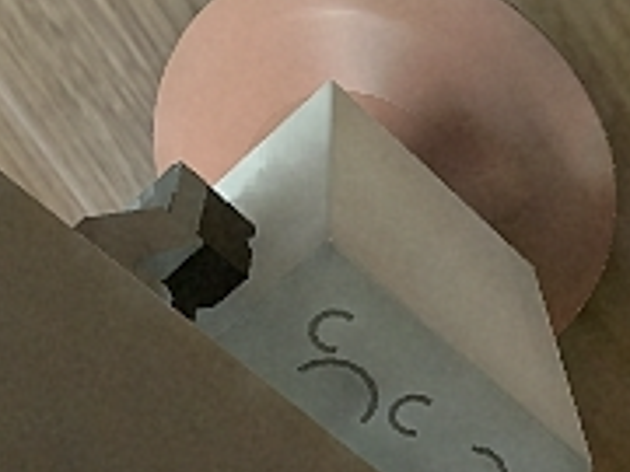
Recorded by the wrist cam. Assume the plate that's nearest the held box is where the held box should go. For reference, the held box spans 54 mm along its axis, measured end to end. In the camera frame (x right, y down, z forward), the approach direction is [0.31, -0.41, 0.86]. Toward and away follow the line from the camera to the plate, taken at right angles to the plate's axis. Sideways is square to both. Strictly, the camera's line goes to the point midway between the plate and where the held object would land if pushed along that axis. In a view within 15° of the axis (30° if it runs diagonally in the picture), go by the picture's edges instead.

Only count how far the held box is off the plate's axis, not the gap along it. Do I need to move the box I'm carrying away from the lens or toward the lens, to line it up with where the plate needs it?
I need to move it away from the lens.
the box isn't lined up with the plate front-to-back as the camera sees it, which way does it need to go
back, away from the camera
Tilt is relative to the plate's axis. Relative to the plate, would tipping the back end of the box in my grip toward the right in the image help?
No
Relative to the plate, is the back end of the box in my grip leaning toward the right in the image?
Yes
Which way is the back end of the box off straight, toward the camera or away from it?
Toward the camera, by 10°.
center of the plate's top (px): (355, 207)
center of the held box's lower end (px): (330, 266)
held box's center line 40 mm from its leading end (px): (329, 409)
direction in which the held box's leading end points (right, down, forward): [-0.02, -0.43, 0.90]
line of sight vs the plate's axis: 34 degrees
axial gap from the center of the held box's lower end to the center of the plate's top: 23.0 mm
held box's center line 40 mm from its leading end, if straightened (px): (241, 400)
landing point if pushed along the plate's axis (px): (369, 207)
